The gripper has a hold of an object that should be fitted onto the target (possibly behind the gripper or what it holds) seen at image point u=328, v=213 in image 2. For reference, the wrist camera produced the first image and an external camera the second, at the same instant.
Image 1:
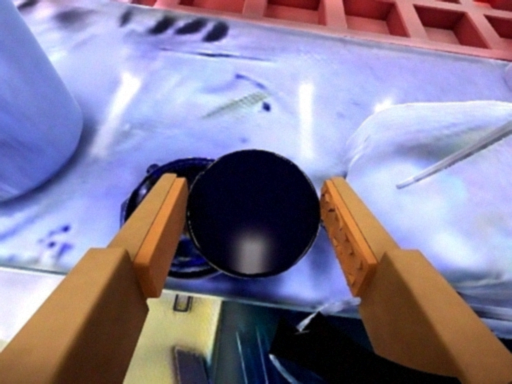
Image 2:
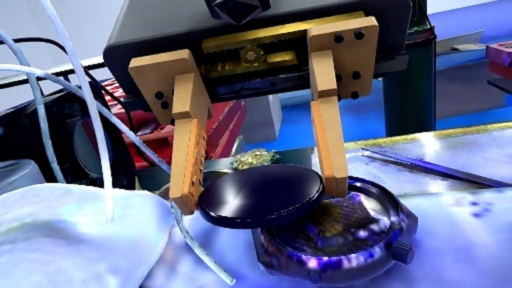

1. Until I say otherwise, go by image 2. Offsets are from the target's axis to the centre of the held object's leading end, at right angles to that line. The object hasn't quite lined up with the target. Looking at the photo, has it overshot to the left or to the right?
It has overshot to the left.

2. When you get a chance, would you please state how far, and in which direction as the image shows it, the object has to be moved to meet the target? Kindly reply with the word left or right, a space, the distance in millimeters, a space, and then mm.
right 21.4 mm

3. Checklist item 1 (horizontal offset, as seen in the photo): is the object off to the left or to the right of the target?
Left

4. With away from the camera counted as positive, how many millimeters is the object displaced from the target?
4.8 mm

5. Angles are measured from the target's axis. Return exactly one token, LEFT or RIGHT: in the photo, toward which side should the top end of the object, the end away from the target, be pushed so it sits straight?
LEFT

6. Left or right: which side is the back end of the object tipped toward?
Right

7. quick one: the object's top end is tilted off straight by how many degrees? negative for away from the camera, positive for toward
-6°
